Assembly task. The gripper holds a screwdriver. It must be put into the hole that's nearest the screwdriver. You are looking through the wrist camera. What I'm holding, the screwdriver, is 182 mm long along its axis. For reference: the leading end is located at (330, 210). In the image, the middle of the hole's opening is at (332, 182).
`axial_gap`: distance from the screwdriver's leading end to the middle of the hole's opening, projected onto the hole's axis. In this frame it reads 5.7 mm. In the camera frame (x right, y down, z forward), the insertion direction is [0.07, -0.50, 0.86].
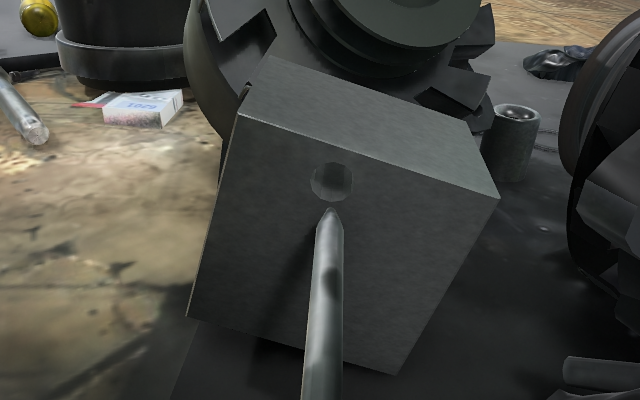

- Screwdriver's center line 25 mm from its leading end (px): (327, 272)
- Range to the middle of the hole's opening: 13.1 cm
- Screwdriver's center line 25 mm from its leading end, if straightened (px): (324, 274)
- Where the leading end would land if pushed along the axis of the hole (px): (332, 199)
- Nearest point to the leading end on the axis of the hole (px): (331, 193)

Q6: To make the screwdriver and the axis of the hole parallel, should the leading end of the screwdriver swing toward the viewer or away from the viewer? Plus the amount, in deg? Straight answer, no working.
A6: Toward, 1 degree

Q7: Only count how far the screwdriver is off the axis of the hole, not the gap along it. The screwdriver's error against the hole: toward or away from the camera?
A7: Away

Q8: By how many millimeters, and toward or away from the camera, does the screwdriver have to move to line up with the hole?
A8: 5 mm toward the camera.
